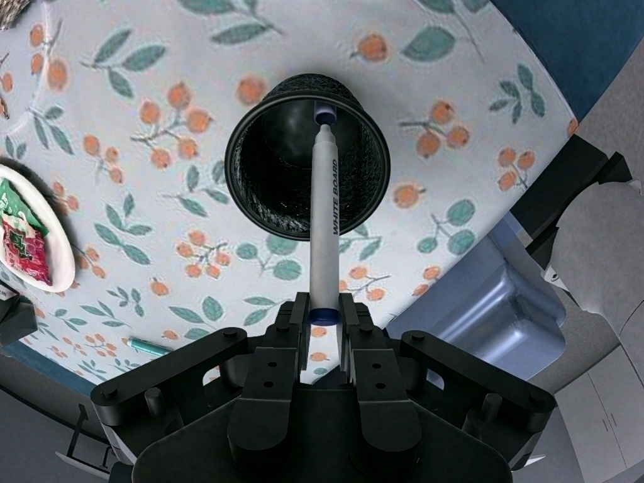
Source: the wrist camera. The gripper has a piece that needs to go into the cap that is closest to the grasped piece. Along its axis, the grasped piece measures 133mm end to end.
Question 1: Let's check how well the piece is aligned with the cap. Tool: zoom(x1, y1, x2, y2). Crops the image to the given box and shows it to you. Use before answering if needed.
zoom(260, 90, 360, 190)
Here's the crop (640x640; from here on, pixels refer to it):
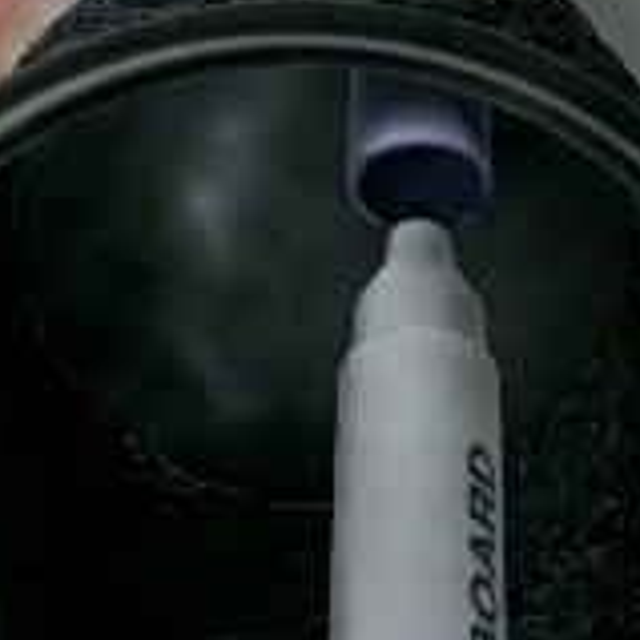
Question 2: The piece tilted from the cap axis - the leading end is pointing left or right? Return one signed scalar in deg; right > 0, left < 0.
1
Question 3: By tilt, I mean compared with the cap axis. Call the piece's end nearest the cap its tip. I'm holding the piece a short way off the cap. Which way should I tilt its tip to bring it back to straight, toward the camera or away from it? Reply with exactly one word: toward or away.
toward
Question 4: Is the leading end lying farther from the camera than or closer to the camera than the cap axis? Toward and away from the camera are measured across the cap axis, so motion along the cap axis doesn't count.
Closer
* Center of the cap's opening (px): (420, 188)
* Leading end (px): (419, 204)
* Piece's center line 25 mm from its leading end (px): (418, 372)
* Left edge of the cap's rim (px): (358, 189)
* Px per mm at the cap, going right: 9.1
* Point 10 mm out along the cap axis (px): (421, 255)
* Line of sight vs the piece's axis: 41°
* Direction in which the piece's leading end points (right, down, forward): [0.01, -0.89, 0.46]
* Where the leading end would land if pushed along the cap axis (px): (418, 143)
